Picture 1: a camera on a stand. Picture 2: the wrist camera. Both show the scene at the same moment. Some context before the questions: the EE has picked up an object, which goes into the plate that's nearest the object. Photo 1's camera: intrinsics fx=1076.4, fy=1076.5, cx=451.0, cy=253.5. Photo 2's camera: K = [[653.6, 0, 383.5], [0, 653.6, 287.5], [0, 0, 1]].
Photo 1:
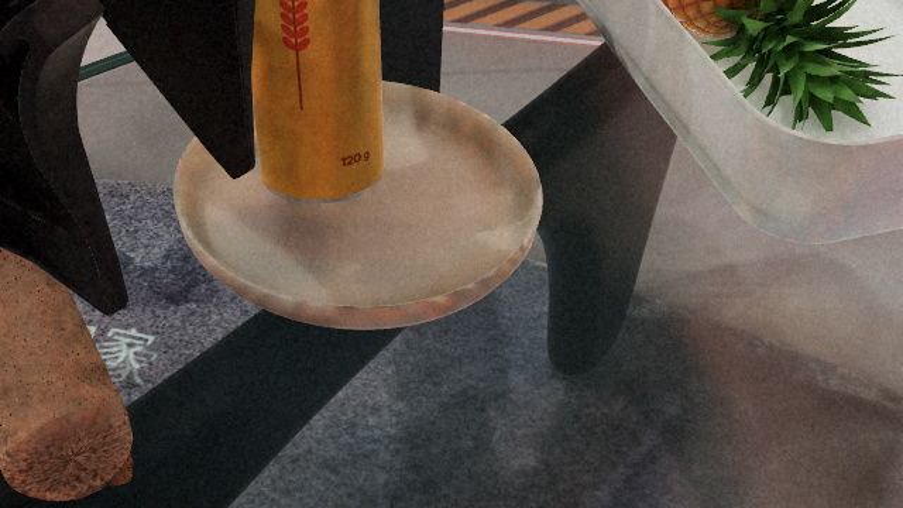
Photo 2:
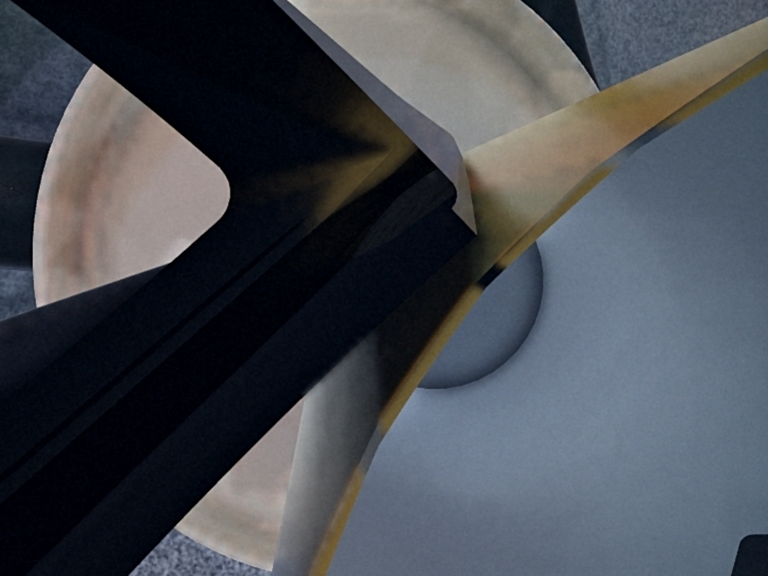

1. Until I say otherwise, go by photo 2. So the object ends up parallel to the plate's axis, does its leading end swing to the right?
No

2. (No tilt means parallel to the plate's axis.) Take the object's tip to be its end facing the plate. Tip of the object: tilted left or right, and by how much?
Right by 6°

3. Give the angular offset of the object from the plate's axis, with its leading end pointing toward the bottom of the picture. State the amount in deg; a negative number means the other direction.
-7

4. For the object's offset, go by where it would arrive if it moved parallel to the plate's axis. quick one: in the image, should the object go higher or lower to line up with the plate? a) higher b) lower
a
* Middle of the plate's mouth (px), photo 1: (359, 180)
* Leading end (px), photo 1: (323, 172)
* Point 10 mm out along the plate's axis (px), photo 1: (359, 165)
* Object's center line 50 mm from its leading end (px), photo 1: (317, 85)
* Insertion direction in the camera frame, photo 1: [-0.05, 0.73, 0.68]
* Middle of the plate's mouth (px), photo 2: (364, 257)
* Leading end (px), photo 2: (437, 284)
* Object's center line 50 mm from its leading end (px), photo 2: (470, 310)
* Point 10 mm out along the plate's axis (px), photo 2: (369, 255)
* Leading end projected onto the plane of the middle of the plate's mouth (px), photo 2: (426, 284)
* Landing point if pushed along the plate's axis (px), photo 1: (324, 192)
